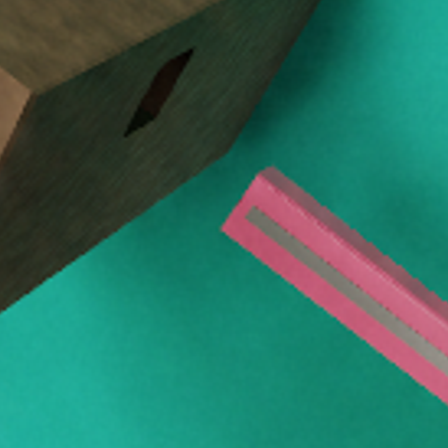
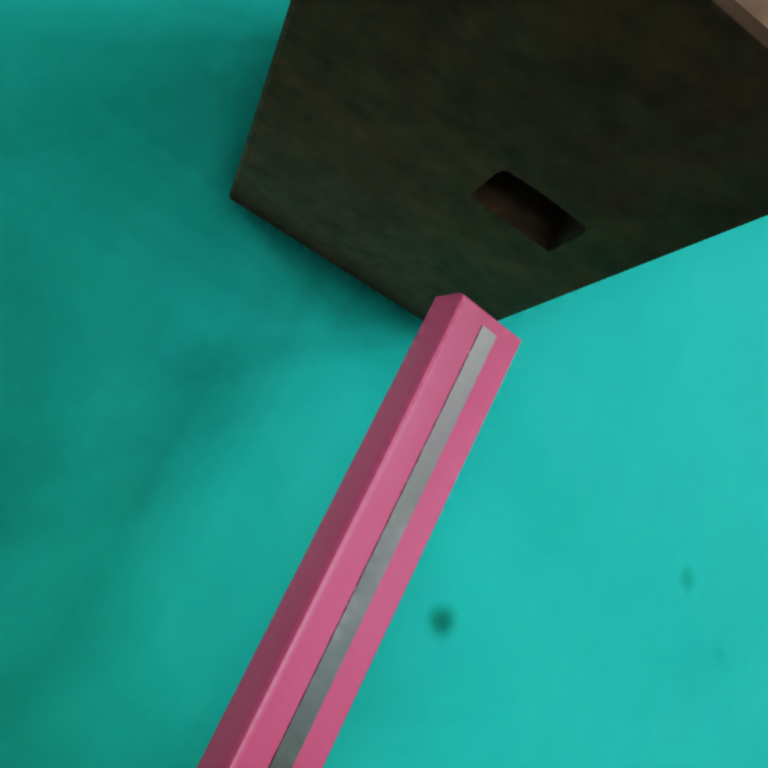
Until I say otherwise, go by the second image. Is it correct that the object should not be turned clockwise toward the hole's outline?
Yes
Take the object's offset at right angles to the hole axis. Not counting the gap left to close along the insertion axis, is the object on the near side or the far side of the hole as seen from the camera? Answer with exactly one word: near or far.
near
